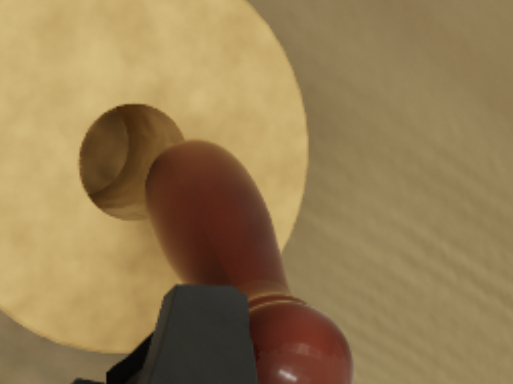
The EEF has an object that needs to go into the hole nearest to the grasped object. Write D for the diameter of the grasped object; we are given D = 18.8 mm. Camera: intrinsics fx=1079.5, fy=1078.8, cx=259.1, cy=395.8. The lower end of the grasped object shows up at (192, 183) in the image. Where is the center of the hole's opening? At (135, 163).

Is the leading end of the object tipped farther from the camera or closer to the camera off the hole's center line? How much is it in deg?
6 degrees farther
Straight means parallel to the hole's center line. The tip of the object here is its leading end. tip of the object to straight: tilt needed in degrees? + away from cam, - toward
-6°
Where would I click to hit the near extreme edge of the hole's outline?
(81, 144)
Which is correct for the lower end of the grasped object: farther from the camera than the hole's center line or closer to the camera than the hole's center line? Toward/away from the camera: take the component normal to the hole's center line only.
Farther
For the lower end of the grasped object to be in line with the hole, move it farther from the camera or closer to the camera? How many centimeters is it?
0.87 cm closer
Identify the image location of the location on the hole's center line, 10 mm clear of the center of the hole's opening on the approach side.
(154, 170)
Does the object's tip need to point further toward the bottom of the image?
Yes
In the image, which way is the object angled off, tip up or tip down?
Tip up
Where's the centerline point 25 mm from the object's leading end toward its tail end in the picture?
(221, 244)
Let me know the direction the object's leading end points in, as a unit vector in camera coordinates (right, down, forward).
[-0.23, -0.54, 0.81]
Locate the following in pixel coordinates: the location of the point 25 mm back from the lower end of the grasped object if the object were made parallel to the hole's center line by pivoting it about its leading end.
(253, 204)
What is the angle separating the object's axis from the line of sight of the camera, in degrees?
24
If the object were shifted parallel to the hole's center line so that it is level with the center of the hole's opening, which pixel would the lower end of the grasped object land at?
(178, 178)
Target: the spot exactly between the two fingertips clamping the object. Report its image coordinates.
(247, 381)
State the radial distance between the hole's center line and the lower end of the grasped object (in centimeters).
0.87
